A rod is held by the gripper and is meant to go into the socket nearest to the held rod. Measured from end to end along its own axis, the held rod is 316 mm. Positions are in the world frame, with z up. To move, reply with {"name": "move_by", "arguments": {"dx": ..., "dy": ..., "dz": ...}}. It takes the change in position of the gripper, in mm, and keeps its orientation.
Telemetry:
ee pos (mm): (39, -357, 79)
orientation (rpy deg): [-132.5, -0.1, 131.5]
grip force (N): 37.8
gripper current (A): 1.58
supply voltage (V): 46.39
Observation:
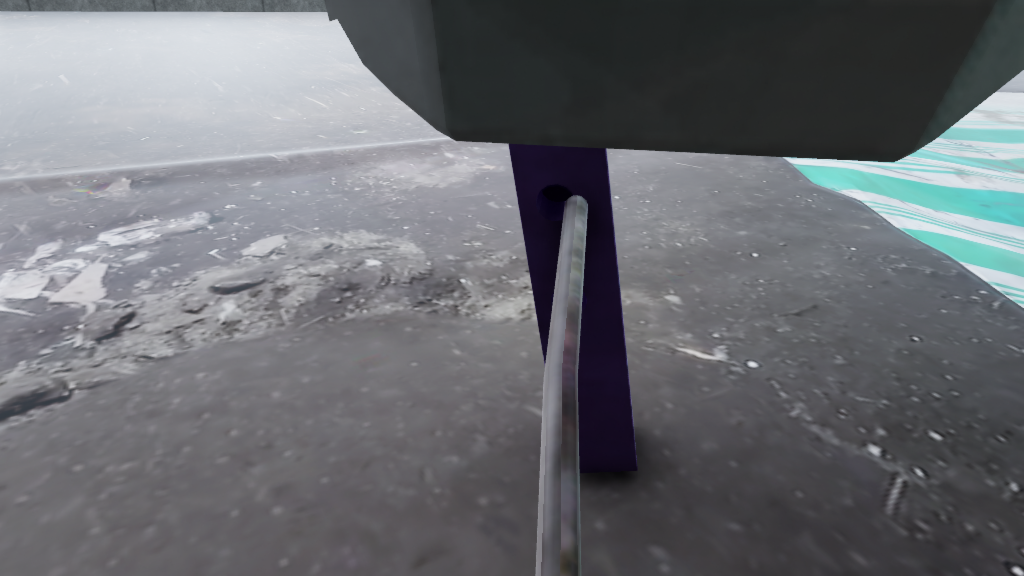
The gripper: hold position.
{"name": "move_by", "arguments": {"dx": 0, "dy": 0, "dz": 0}}
